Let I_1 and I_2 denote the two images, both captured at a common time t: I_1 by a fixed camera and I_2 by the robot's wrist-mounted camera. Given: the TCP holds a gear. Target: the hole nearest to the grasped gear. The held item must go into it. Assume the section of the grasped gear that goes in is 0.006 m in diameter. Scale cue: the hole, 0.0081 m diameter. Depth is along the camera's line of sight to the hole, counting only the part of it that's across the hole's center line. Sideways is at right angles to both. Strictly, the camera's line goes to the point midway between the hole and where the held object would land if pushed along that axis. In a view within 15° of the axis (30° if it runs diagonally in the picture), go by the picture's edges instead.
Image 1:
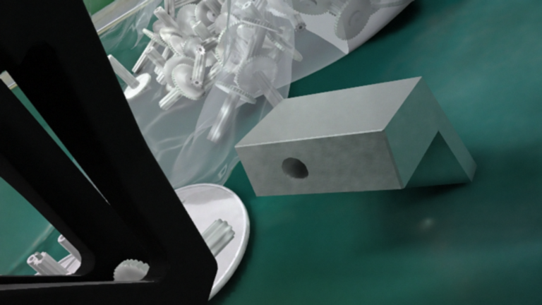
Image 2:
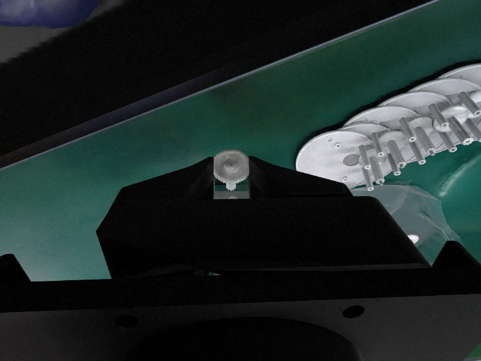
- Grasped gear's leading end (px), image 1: [224, 229]
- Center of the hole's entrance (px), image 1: [294, 170]
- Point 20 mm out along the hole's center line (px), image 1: [259, 212]
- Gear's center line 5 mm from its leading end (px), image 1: [211, 242]
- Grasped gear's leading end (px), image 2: [231, 186]
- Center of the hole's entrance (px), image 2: [232, 201]
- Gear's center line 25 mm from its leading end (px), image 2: [231, 166]
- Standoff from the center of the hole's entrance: 31.8 mm
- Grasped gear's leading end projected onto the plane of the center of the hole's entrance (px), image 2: [234, 205]
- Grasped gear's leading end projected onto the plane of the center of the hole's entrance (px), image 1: [286, 159]

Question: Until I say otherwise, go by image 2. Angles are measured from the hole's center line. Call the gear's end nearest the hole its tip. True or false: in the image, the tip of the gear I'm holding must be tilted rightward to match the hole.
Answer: True

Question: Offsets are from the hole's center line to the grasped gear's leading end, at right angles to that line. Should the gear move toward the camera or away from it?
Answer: away

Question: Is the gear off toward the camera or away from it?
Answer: toward

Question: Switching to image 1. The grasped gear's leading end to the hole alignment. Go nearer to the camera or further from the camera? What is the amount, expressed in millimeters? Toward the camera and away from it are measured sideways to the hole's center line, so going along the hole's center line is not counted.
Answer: Further, 1.0 mm

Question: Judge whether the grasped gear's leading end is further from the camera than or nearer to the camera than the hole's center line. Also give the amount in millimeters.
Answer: Nearer, 1.0 mm
